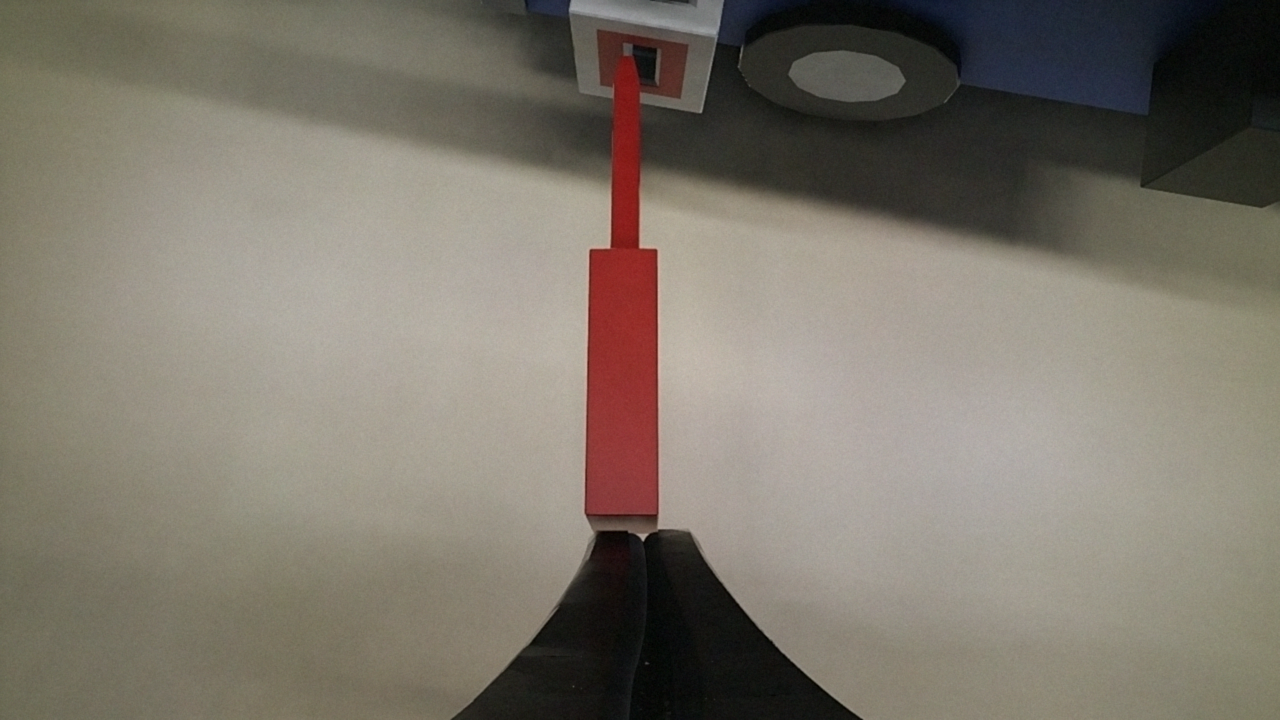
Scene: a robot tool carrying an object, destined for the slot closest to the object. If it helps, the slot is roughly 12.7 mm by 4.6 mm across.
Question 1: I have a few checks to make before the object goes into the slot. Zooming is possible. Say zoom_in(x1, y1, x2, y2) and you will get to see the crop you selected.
zoom_in(390, 0, 720, 330)
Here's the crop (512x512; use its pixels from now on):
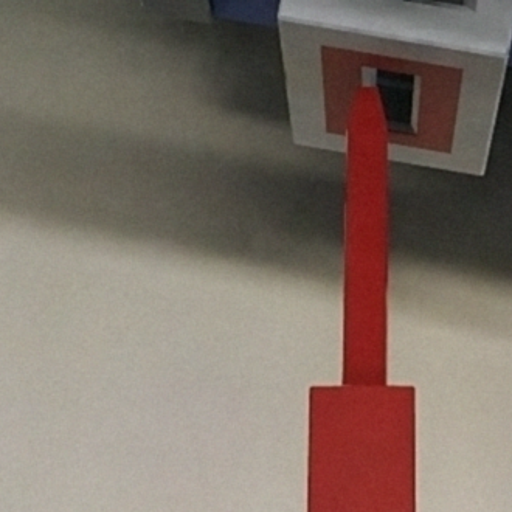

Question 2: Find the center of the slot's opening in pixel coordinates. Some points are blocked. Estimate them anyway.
(390, 101)

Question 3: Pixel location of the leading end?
(368, 102)

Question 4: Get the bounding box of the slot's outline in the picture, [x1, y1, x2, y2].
[366, 69, 416, 131]

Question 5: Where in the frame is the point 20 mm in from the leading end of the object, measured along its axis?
(367, 280)

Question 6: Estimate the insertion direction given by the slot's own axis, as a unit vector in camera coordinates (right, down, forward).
[0.17, -0.98, 0.11]

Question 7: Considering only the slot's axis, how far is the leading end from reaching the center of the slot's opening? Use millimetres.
2.0 mm

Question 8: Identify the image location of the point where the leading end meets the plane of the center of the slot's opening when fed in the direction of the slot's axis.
(371, 82)

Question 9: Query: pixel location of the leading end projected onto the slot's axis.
(386, 120)

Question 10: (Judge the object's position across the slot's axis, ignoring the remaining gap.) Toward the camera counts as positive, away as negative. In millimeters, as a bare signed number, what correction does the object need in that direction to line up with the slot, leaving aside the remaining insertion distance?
-3.6

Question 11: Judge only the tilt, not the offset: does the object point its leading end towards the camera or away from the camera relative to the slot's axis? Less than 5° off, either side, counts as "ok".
away

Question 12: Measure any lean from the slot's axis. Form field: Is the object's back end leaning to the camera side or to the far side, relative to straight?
The back end leans 11.8° to the camera side.

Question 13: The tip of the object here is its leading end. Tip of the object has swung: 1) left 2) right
1
